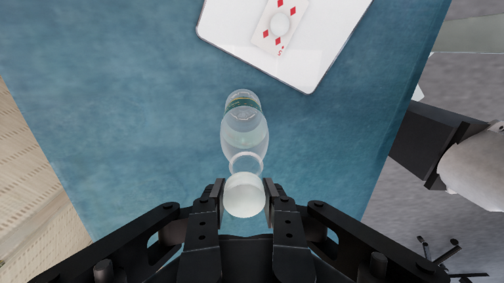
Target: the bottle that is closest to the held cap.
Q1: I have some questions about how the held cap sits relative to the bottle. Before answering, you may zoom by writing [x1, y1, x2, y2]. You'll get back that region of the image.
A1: [190, 140, 290, 240]
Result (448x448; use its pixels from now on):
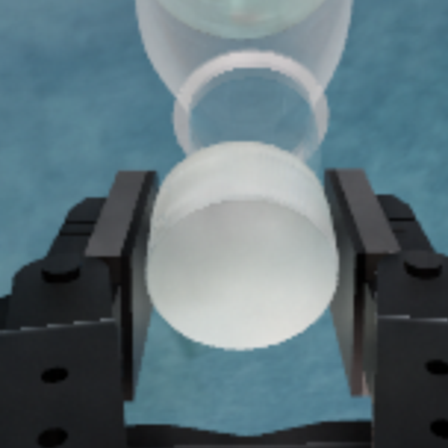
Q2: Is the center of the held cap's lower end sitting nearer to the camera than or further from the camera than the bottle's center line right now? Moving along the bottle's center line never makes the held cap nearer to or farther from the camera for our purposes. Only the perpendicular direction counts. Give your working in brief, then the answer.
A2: Leading end at (240, 213), bottle at (253, 172)
Gap along the axis ≈ 6.8 mm
Pushed straight on, it lands at (240, 189)
Its miss has a component of 15.8 px further from the camera
Scale that way ≈ 4.36 px/mm
Offset = 15.8 / 4.36 = 3.6 mm
Final answer: Further
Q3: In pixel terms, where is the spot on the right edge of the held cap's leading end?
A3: (326, 209)
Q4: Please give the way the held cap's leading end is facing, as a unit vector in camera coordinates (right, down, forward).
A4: [-0.06, -0.40, 0.91]
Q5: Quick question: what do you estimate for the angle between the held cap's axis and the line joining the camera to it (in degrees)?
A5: 38
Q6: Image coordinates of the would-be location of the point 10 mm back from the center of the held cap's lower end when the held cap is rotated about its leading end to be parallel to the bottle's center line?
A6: (241, 253)
